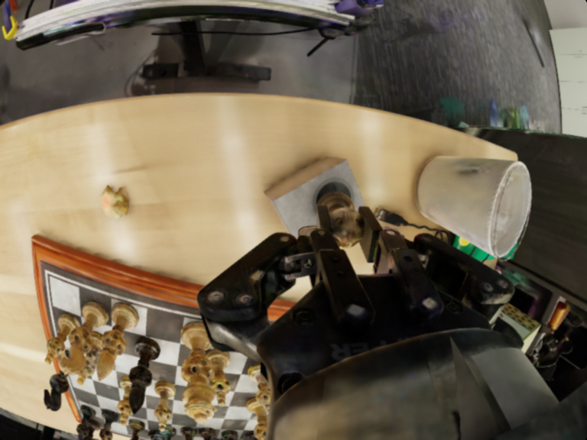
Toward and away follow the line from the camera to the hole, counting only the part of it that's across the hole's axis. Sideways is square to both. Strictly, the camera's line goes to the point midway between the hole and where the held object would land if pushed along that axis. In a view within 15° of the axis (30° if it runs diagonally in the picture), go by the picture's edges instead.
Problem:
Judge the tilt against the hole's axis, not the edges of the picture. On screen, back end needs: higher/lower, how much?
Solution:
Higher, 8°

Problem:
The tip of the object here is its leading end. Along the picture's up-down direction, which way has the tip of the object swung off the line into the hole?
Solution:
Upward

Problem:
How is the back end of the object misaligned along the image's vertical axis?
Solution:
Tilted down

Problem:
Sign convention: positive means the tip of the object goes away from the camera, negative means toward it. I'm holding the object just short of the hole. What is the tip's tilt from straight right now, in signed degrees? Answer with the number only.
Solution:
15

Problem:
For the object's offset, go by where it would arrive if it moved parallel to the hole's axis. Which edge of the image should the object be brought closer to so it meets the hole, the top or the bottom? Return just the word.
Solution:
top
